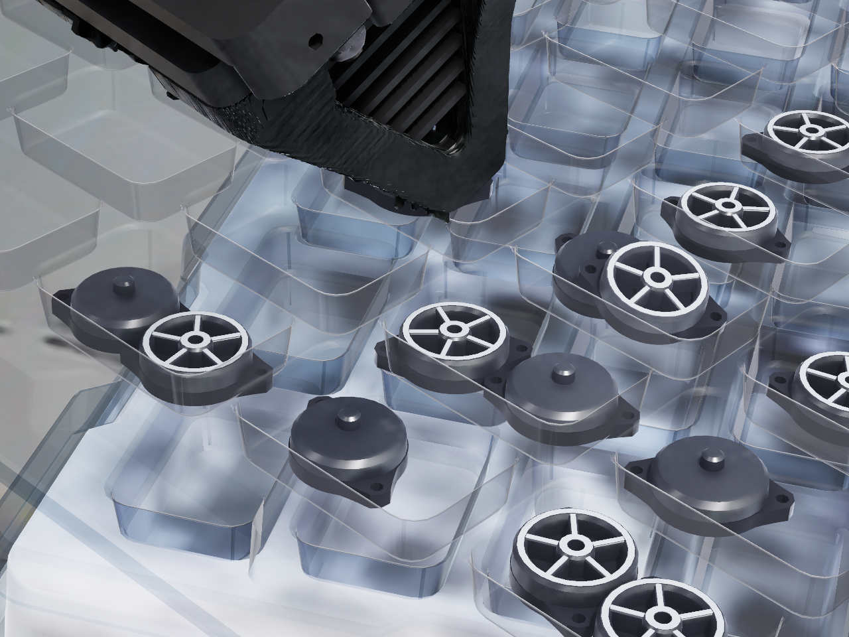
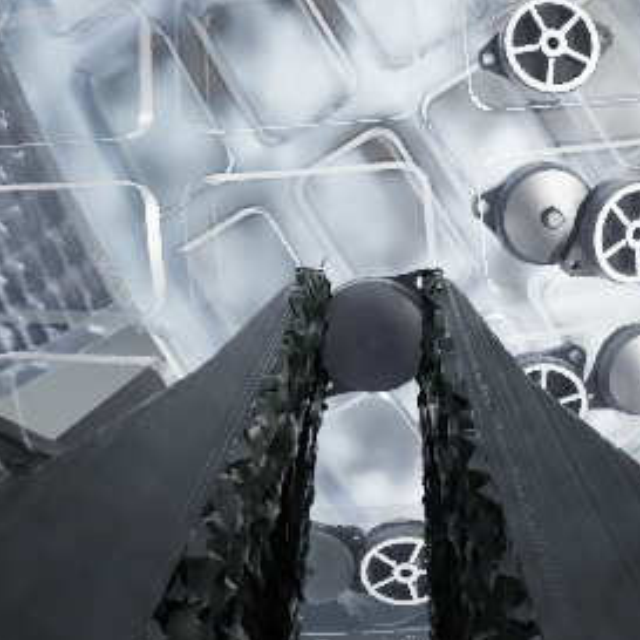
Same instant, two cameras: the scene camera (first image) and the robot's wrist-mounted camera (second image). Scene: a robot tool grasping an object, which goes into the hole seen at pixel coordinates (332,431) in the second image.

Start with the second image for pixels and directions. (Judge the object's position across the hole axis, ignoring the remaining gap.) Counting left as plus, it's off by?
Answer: -4.5 mm
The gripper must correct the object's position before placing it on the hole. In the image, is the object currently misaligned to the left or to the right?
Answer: To the right
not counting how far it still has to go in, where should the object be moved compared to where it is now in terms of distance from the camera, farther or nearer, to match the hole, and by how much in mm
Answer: farther, 20.4 mm
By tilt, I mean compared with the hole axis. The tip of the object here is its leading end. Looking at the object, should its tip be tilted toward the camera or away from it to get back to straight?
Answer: toward
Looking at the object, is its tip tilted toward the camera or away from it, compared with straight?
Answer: away
